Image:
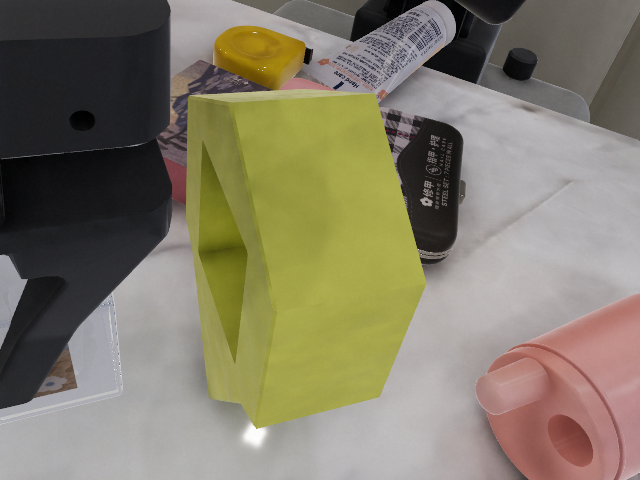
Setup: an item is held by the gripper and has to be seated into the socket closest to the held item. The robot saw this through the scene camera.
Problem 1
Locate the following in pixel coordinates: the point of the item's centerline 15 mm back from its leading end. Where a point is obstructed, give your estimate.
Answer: (39, 290)
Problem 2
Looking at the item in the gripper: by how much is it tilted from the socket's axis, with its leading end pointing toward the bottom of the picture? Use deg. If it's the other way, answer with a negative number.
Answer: -1
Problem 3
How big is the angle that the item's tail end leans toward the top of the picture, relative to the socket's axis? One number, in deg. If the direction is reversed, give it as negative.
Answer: -1
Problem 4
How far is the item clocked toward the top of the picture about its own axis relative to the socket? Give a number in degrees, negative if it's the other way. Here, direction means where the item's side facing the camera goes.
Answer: -7
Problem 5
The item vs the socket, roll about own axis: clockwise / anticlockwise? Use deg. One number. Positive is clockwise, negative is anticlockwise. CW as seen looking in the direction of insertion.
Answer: 7
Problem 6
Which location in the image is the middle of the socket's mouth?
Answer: (218, 252)
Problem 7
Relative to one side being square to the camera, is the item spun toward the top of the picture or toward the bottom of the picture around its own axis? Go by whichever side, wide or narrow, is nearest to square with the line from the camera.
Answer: up
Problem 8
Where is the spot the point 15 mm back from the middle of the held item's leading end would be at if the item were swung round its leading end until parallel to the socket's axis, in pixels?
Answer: (39, 289)
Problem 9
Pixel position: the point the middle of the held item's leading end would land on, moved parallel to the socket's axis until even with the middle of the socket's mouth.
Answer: (225, 260)
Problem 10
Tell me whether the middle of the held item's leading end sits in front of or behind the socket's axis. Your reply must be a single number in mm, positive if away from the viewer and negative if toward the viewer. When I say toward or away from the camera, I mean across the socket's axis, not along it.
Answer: -6.8
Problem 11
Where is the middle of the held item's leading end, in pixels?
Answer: (104, 279)
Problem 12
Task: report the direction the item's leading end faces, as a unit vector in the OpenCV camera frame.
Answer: [0.92, -0.16, 0.37]
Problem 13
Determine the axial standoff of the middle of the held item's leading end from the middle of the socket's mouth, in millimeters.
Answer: 30.5
